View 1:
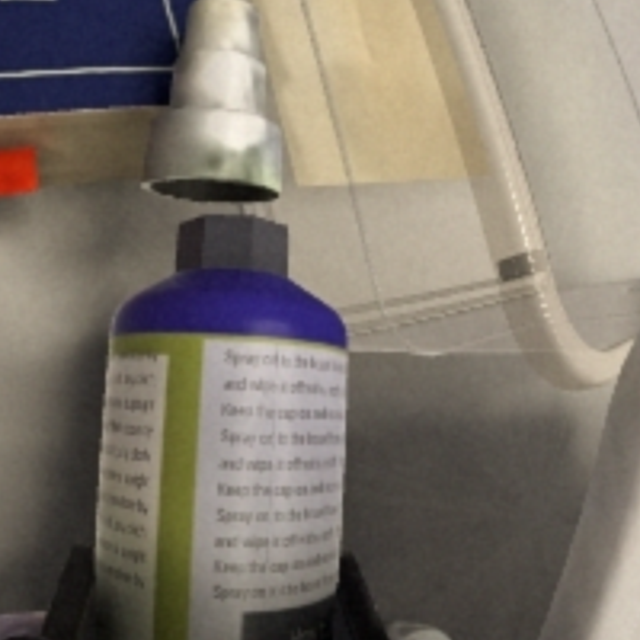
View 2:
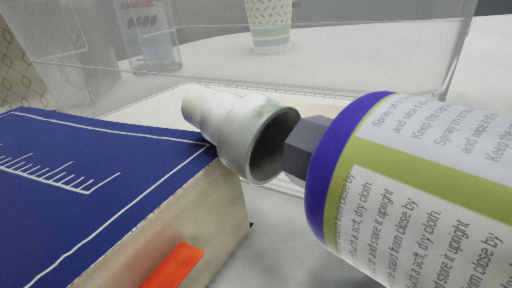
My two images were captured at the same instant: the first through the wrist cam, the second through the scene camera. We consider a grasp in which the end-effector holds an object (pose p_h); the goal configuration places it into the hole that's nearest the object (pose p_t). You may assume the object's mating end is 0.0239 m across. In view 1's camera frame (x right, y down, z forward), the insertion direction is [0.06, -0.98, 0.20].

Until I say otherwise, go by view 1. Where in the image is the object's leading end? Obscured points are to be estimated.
[234, 231]
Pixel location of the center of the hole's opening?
[210, 191]
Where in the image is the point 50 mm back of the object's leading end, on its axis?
[222, 459]
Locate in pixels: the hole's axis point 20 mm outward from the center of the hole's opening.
[204, 282]
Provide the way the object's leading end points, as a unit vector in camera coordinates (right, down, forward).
[0.05, -0.93, 0.36]
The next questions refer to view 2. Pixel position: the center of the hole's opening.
[275, 147]
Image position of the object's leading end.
[305, 149]
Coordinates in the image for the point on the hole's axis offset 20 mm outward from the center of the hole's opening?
[323, 173]
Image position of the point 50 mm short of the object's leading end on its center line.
[464, 213]
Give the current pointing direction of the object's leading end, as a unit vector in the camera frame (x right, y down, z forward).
[-0.68, -0.31, 0.67]
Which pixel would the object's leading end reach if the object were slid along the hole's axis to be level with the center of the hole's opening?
[287, 139]
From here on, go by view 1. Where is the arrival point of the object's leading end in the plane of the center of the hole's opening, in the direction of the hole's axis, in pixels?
[237, 195]
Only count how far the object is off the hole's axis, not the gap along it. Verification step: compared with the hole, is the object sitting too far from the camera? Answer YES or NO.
YES
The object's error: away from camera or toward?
Away from the camera.
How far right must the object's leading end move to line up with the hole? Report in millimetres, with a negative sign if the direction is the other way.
-6.0
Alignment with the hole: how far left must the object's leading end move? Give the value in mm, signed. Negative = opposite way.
6.0
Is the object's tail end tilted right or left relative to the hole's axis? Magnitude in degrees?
0°
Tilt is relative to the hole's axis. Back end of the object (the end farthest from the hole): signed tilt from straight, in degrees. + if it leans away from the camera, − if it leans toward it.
-10°
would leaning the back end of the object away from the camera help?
yes
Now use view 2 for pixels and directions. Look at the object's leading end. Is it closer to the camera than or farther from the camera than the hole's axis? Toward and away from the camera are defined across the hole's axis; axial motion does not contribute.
farther
